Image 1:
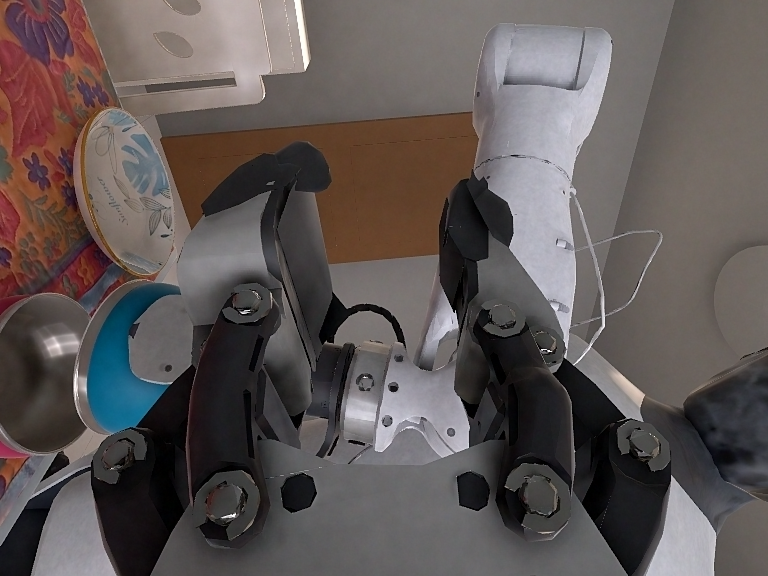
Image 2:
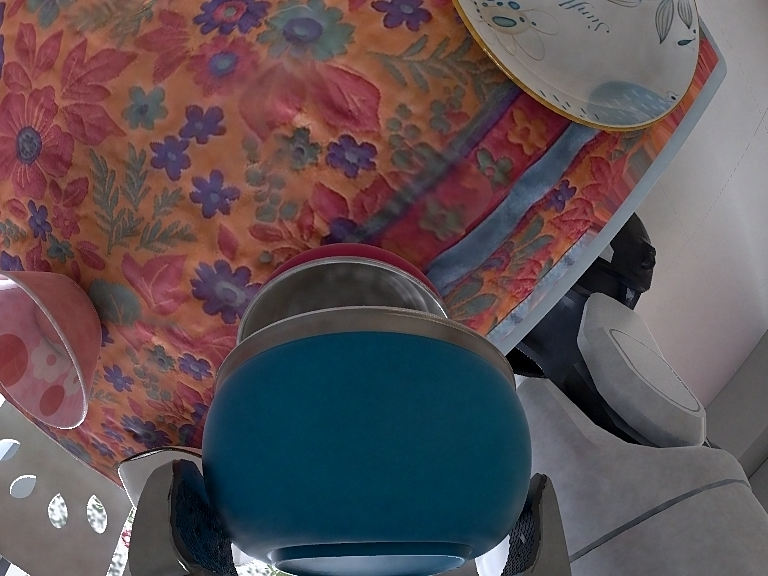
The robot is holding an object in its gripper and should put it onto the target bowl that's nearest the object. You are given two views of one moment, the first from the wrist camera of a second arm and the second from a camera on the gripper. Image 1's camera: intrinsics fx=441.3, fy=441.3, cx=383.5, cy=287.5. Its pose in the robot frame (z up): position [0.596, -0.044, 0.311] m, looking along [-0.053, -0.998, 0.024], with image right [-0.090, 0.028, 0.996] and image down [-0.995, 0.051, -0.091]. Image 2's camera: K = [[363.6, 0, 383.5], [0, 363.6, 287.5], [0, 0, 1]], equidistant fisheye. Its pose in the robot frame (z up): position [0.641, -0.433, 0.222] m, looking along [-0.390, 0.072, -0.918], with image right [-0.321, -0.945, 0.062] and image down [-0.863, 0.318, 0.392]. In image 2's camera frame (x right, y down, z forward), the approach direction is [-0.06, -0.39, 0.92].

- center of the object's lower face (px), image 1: [130, 354]
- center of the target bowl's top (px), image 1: [57, 371]
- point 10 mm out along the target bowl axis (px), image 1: [70, 369]
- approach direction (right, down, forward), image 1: [-1.00, 0.09, -0.02]
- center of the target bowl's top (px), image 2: [346, 367]
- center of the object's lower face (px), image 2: [365, 419]
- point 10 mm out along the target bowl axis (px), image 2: [346, 378]
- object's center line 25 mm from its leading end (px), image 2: [367, 475]
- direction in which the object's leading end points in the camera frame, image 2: [-0.05, -0.60, 0.80]
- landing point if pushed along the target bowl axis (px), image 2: [363, 352]
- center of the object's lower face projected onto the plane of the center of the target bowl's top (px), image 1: [66, 360]
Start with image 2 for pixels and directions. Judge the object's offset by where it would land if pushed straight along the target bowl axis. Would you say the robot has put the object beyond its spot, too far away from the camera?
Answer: No
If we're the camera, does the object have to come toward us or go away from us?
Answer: away from us
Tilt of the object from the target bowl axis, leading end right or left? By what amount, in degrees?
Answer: 0 degrees
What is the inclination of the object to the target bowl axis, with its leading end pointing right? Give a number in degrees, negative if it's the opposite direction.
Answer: 0
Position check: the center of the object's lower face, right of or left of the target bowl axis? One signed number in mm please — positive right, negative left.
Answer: +8.8
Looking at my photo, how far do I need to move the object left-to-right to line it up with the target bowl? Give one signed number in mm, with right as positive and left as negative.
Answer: -8.8 mm
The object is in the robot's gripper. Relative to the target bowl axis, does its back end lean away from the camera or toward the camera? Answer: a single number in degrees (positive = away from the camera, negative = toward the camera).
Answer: +14
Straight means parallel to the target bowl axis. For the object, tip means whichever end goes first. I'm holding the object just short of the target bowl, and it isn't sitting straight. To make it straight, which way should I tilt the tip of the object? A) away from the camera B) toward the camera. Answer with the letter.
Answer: A
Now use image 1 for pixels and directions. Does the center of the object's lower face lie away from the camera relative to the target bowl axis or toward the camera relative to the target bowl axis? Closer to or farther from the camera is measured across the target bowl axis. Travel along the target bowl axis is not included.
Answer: away
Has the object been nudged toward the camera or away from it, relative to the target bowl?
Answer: Away from it
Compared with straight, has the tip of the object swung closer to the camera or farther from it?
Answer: farther
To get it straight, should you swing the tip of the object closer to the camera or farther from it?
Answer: closer
